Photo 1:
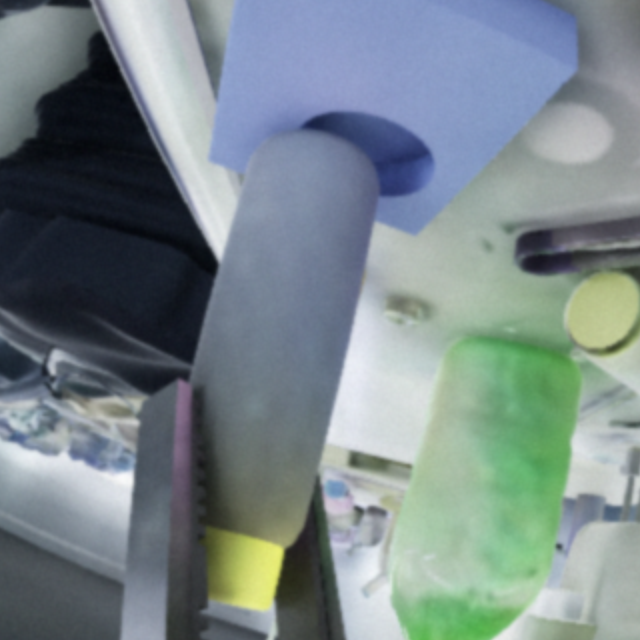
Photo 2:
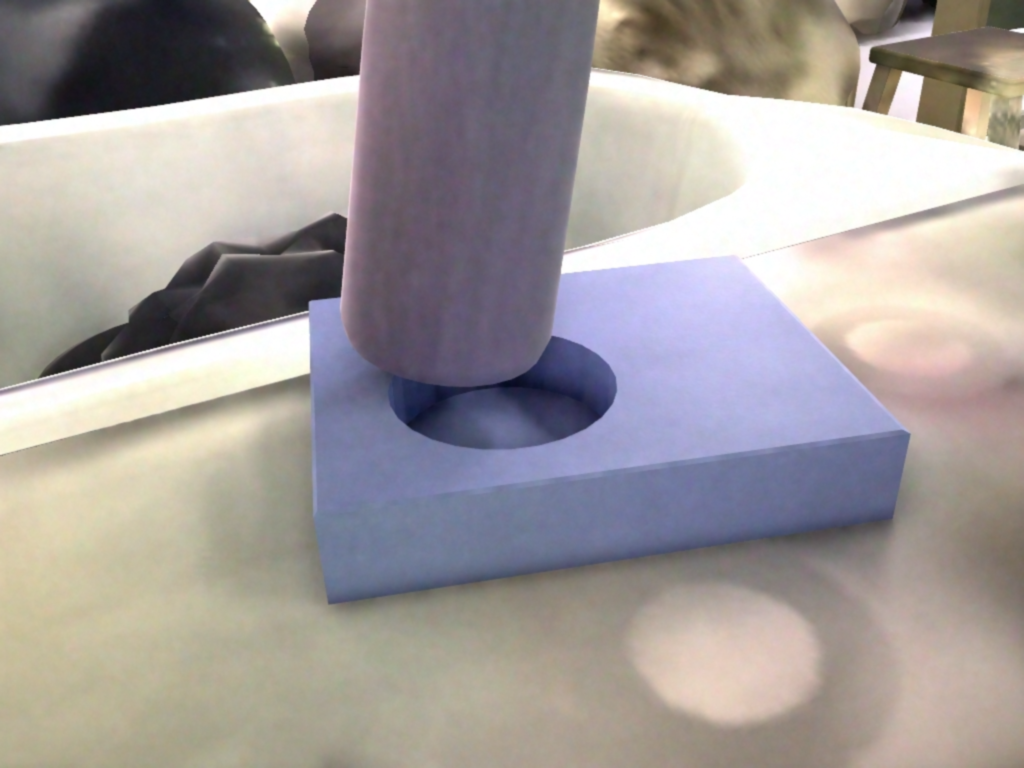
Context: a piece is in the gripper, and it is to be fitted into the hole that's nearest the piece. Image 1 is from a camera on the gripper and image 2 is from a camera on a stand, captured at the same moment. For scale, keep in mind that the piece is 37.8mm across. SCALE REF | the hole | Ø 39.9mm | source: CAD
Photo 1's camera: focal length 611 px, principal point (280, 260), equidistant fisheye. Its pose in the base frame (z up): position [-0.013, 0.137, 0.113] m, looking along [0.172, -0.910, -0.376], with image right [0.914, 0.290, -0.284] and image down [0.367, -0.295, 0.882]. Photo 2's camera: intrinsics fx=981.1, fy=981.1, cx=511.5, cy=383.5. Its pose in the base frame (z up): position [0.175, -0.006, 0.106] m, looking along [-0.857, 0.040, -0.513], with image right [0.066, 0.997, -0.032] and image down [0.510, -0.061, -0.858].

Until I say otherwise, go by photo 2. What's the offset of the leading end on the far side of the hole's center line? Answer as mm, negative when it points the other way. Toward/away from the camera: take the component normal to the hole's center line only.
10
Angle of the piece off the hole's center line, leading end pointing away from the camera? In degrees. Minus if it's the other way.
1
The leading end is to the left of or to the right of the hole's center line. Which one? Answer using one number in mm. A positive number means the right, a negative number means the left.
-10
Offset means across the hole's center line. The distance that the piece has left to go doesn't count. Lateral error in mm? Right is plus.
-10 mm
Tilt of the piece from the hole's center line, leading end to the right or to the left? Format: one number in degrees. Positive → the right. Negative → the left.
-10
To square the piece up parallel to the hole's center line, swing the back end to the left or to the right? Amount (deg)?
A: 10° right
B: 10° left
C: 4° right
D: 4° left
B
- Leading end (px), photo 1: (315, 172)
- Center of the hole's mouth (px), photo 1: (364, 157)
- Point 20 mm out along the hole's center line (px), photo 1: (347, 218)
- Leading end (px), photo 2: (445, 336)
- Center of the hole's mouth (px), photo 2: (502, 384)
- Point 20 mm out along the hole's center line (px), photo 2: (498, 280)
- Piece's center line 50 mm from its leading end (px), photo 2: (477, 55)
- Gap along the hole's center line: 5 mm
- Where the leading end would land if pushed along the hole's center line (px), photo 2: (446, 359)
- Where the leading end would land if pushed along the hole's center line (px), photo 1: (319, 158)
